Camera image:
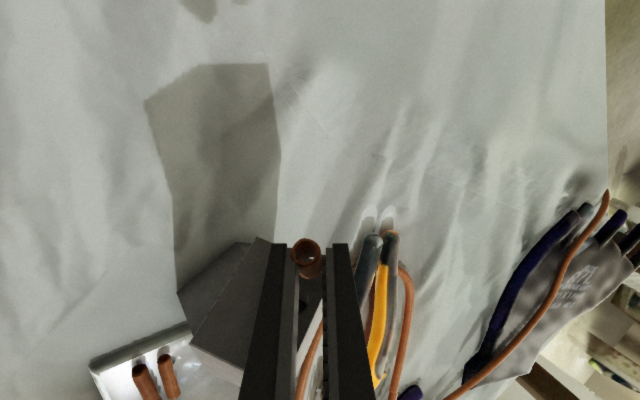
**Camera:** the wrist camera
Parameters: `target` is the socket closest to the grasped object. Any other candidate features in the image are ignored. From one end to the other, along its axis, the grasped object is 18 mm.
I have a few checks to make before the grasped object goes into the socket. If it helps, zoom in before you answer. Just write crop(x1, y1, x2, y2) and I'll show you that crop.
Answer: crop(270, 220, 400, 350)
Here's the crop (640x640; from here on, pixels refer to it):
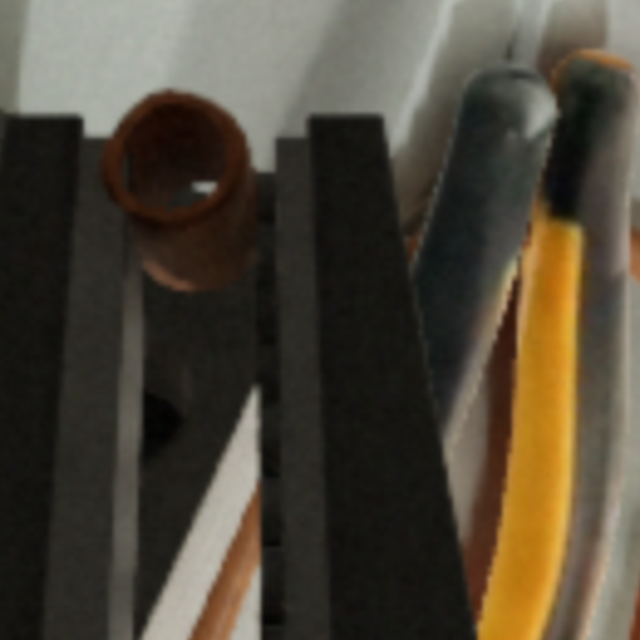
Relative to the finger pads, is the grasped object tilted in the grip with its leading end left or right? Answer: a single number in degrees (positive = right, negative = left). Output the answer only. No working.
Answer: 5
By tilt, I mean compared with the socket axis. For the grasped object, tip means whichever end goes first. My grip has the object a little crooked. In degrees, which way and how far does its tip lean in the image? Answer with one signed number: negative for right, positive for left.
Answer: -8°
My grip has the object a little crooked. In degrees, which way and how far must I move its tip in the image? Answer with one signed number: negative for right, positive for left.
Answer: 8°
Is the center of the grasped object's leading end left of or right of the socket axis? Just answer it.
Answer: right
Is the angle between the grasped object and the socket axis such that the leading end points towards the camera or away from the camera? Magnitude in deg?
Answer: 14° away
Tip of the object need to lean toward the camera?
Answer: Yes
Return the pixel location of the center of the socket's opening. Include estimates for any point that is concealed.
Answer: (116, 398)
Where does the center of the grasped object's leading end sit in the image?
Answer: (205, 231)
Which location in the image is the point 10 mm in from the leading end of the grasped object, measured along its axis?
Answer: (189, 191)
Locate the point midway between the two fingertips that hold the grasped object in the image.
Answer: (197, 264)
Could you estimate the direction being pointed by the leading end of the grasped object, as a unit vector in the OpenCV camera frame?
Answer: [0.08, 0.41, 0.91]
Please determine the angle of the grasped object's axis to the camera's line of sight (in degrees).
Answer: 15
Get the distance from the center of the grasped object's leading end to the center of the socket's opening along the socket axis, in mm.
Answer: 22.6
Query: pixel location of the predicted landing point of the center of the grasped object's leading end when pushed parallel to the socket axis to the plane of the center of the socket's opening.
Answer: (192, 371)
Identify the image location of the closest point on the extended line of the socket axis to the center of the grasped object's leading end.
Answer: (119, 261)
